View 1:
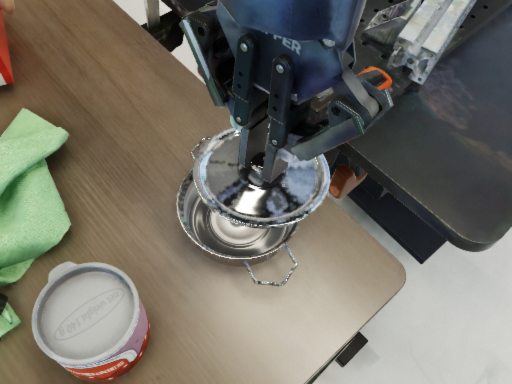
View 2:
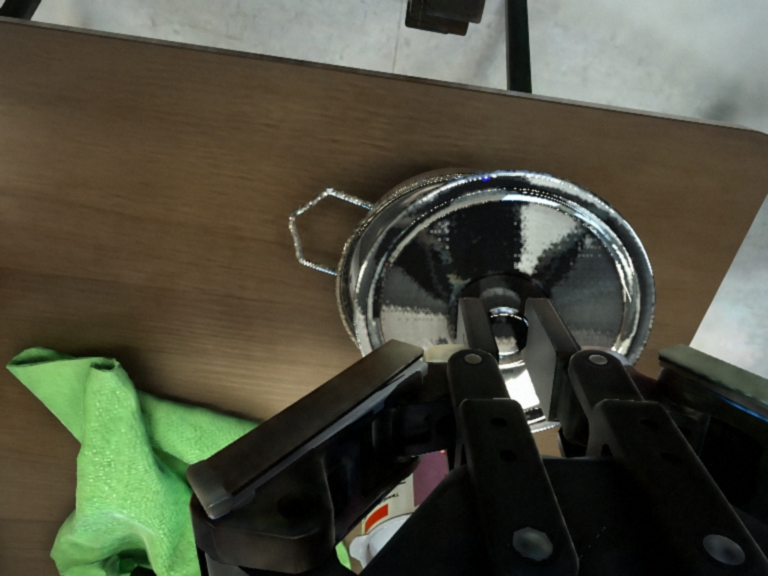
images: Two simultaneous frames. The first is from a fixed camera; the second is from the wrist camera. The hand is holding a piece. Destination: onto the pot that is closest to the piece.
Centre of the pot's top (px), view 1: (240, 200)
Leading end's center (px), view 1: (261, 172)
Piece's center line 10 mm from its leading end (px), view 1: (262, 163)
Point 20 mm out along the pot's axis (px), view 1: (241, 187)
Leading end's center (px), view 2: (498, 316)
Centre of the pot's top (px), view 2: (457, 292)
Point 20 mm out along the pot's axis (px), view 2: (463, 318)
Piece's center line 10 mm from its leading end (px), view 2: (502, 330)
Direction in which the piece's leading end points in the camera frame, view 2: [0.08, -0.41, 0.91]
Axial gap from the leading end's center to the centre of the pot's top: 36.3 mm
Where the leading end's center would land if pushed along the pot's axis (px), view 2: (482, 267)
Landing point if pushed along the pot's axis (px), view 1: (258, 198)
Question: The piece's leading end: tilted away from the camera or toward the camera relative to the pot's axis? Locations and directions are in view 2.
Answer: Away
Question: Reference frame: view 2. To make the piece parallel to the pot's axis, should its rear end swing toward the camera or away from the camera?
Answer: Away
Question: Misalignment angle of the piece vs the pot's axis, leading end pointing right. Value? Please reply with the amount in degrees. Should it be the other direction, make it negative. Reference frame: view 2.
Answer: 2
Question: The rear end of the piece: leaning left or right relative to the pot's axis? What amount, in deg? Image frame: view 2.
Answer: Left, 2°
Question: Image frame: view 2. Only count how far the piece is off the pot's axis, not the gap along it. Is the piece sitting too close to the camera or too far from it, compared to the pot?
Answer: Too close
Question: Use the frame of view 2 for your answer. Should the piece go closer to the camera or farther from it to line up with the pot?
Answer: Farther
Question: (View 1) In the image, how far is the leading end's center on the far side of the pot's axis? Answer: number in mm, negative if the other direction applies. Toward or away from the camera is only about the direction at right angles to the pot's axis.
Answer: 3.5
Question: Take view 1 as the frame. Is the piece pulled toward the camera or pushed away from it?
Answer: pushed
